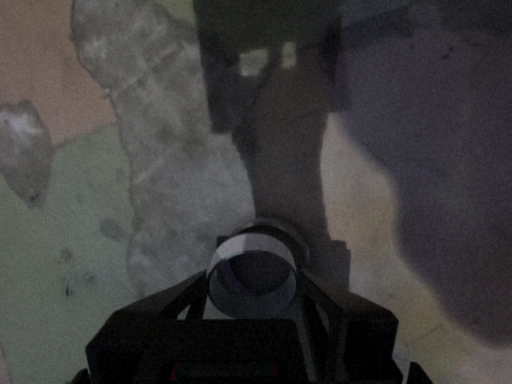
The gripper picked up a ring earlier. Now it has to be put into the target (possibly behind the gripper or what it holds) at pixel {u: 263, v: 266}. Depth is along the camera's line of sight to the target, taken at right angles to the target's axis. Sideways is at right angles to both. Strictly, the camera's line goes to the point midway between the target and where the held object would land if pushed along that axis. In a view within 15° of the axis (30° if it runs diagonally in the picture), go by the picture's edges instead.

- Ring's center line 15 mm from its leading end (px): (252, 282)
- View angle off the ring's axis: 41 degrees
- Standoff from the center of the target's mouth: 16.6 mm
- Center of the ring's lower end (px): (252, 267)
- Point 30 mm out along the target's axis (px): (257, 285)

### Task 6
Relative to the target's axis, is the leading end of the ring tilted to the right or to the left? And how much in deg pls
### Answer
16 degrees left

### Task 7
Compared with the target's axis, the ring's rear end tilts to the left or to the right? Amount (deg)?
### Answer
16 degrees right

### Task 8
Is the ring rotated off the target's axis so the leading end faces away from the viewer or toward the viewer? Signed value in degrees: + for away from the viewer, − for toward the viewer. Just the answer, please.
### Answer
-11

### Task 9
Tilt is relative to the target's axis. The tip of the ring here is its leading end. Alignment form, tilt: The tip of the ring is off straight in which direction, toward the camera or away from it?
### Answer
The tip is off straight by 11° toward the camera.

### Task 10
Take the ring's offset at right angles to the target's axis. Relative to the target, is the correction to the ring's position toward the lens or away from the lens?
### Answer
Away from the lens
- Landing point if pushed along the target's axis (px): (256, 258)
